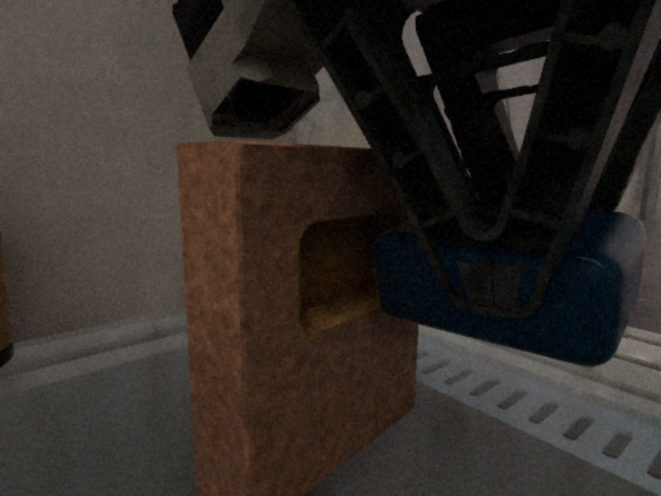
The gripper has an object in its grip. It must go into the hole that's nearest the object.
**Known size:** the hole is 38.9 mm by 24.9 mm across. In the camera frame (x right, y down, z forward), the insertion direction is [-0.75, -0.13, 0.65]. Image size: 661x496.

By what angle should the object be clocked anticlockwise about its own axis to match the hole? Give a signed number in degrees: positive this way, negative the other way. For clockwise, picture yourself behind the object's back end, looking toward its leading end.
-9
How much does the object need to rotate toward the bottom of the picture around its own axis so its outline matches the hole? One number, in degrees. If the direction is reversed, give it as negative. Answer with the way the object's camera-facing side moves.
-9
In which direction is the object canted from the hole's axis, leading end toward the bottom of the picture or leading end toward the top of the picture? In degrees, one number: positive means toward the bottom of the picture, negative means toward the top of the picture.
1
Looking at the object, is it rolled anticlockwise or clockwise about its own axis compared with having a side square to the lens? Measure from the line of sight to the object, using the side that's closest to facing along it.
anticlockwise
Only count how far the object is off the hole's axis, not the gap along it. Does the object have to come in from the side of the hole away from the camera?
Yes
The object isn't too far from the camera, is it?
Yes, it is.
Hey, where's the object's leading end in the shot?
[406, 255]
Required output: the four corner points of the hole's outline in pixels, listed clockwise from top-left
[298, 224], [402, 210], [399, 299], [299, 340]
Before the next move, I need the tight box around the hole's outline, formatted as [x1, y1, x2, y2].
[298, 210, 402, 340]
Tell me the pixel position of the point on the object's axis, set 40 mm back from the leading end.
[575, 278]
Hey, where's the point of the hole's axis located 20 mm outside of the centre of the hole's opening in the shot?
[432, 283]
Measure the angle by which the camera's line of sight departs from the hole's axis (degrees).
53°
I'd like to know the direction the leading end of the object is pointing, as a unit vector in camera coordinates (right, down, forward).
[-0.75, -0.11, 0.66]
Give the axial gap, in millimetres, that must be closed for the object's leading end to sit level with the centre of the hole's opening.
2.7 mm
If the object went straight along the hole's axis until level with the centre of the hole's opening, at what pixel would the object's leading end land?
[398, 253]
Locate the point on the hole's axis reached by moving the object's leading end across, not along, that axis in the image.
[366, 269]
